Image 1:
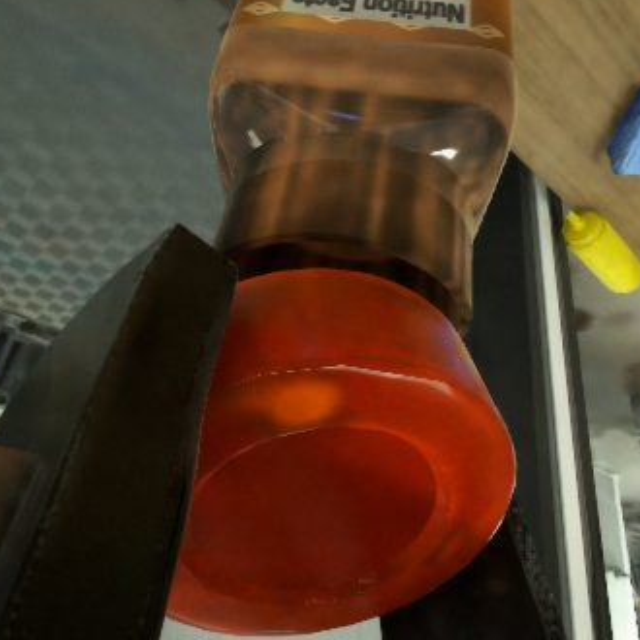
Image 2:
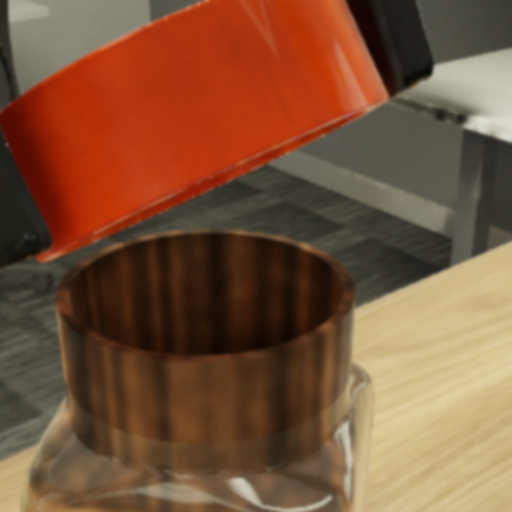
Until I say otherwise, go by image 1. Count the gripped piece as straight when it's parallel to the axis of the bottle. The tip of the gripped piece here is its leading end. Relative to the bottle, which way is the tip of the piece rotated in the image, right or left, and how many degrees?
Left, 13 degrees

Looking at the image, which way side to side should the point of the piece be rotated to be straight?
Right

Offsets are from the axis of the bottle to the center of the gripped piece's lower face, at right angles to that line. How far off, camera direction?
2.0 mm too far from the camera.

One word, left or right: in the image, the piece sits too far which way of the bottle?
left

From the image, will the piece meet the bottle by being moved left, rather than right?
No

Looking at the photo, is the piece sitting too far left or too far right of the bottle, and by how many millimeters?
Too far left, 1.5 mm

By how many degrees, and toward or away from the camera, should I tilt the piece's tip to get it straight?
30 degrees, toward the camera.

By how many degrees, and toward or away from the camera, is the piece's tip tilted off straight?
30 degrees, away from the camera.
